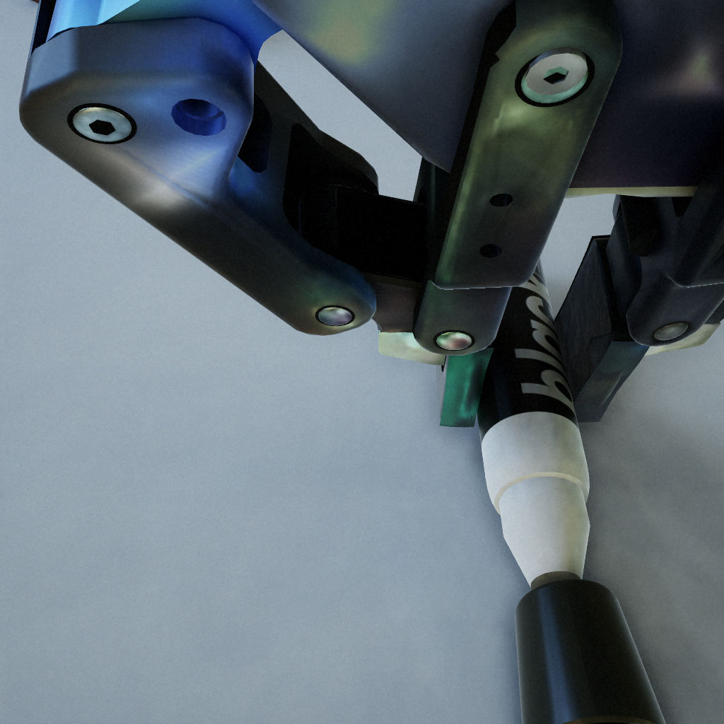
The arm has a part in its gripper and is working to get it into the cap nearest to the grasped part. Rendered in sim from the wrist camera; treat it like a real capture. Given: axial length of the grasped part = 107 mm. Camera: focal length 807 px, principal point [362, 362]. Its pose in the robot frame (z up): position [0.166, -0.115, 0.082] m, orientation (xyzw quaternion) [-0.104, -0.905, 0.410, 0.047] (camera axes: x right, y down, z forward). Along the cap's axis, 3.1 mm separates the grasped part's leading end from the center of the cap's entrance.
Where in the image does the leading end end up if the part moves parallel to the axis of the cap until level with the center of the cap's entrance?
[559, 600]

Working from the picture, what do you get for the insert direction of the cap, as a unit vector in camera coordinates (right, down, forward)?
[0.01, 0.65, -0.76]

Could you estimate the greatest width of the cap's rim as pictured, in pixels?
94 px

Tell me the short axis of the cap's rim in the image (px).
50 px

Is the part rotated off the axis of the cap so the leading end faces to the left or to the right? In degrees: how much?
left, 2°

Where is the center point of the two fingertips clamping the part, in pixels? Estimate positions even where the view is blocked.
[512, 378]

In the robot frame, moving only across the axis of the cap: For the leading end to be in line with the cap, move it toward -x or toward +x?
-x

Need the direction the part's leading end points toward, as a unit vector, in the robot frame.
[0.23, 0.97, -0.07]

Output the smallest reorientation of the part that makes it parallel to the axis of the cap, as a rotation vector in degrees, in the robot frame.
[5, -1, 1]

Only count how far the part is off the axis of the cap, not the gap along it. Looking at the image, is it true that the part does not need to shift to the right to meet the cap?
No

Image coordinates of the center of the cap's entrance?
[565, 608]

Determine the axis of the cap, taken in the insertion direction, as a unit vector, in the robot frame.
[0.22, 0.98, 0.01]

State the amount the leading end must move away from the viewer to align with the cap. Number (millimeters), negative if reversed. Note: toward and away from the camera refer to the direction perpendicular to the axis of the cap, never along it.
2.3

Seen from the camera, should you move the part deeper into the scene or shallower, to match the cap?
Deeper

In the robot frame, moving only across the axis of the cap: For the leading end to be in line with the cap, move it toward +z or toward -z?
-z

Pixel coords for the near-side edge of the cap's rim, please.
[560, 582]

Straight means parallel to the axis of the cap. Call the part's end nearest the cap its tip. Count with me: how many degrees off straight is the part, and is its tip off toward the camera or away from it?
4 degrees, away from the camera.

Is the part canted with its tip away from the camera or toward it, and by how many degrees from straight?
Tip away from the camera, 4°
